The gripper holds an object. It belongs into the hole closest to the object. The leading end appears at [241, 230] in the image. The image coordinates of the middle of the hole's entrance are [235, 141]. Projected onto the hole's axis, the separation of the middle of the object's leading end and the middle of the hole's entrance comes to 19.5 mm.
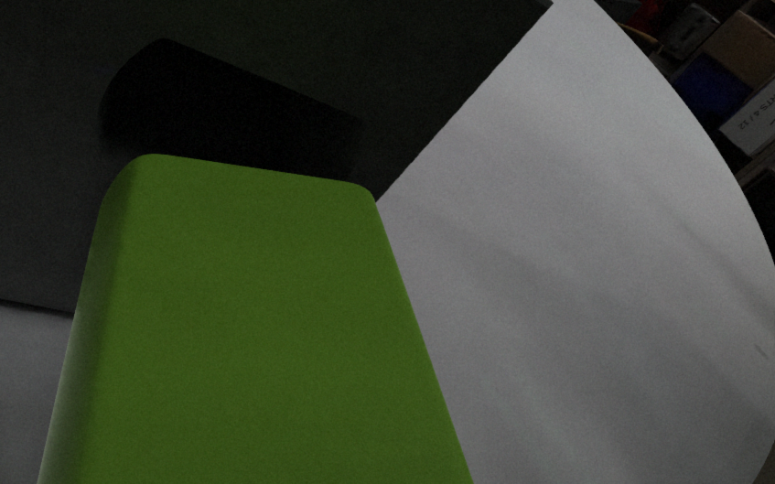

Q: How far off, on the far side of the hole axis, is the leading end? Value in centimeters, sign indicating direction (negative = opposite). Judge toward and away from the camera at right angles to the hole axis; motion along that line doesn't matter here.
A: -0.04

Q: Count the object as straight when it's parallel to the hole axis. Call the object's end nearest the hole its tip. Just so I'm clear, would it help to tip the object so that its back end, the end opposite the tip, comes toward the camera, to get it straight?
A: No

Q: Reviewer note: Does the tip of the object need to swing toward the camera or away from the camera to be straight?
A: The tip needs to swing 4° toward the camera.

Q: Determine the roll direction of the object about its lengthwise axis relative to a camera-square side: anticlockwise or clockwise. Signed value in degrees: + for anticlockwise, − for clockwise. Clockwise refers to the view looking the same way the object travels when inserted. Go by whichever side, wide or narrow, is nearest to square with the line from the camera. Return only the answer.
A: -15

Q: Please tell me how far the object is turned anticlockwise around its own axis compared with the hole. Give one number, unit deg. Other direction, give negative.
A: 14

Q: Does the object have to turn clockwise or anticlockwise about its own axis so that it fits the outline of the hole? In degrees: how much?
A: 14° clockwise

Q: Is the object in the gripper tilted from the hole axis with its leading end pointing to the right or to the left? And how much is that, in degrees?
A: 1° right

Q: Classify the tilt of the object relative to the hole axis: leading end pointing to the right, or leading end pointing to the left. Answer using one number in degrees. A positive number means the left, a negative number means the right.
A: -1

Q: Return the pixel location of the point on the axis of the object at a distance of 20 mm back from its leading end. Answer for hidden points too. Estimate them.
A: [248, 351]

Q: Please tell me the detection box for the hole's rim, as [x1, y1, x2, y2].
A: [95, 42, 366, 217]

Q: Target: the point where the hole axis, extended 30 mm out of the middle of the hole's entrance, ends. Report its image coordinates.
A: [247, 293]

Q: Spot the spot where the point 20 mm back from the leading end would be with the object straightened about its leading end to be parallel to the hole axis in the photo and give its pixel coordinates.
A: [250, 356]

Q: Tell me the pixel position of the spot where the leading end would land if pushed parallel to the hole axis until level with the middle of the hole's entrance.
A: [234, 139]
